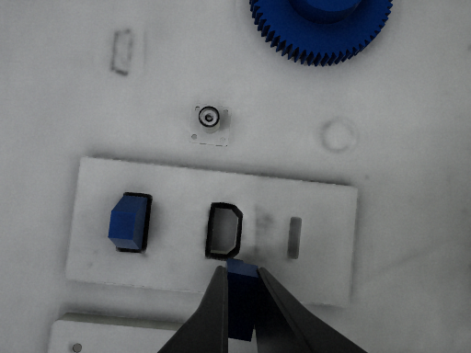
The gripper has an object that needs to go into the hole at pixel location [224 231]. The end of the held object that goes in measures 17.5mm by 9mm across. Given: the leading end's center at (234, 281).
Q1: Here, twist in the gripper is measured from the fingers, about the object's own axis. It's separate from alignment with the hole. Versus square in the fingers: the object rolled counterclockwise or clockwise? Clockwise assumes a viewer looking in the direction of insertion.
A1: Clockwise
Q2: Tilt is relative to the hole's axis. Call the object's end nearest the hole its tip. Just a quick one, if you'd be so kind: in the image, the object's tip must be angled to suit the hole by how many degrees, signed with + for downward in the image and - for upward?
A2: +4°
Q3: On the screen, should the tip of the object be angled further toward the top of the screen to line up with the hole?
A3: No
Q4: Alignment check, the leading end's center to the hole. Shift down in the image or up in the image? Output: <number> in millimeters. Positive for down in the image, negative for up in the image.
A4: -18.9
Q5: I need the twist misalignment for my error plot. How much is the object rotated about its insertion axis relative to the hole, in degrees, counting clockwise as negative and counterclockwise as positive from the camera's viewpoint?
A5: -5°
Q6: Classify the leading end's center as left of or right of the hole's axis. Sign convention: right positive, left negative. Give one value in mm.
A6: 3.8
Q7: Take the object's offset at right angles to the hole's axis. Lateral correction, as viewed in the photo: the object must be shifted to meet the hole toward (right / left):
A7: Left
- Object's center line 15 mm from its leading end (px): (237, 295)
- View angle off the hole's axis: 6 degrees
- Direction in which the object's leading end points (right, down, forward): [-0.07, -0.02, 1.00]
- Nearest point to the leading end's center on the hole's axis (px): (225, 232)
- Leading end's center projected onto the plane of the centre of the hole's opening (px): (234, 278)
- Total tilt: 4 degrees
